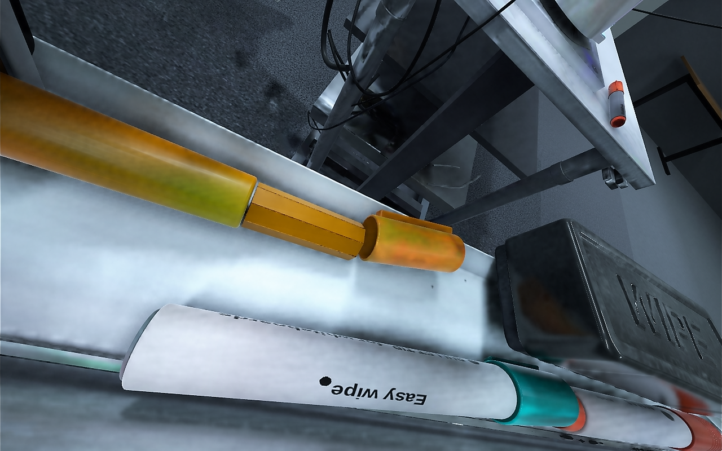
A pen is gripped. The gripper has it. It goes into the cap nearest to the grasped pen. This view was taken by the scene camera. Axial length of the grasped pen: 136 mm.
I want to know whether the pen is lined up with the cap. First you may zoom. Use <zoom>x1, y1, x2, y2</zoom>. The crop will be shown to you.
<zoom>220, 160, 410, 350</zoom>
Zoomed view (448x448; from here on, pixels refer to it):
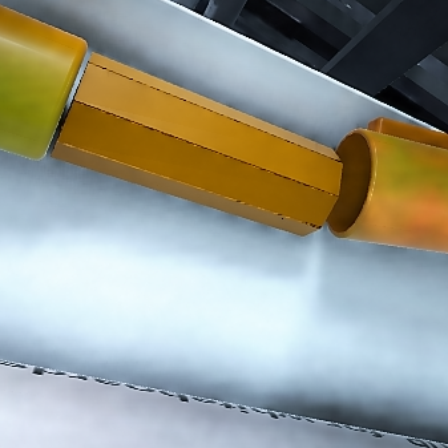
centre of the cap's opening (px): [346, 182]
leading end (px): [317, 192]
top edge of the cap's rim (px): [356, 132]
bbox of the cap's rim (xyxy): [324, 133, 370, 232]
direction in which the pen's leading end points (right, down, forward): [0.84, 0.33, 0.43]
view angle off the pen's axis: 64°
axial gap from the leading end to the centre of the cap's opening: 2.7 mm
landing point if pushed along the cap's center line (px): [333, 195]

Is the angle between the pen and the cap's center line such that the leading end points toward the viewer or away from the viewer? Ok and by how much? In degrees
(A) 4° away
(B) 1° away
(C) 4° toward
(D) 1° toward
A

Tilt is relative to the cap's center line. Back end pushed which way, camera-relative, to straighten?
Away from the camera.

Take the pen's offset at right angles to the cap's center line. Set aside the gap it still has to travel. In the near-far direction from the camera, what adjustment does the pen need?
Move it nearer the camera.

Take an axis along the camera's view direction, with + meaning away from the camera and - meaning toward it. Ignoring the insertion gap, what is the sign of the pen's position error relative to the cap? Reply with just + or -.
+

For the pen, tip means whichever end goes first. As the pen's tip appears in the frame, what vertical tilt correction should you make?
Tip tilted up

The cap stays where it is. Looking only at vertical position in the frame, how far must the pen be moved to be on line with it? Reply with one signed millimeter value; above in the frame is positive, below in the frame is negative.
+2.2 mm

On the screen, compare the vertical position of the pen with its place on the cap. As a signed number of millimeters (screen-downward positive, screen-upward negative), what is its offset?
+2.2 mm
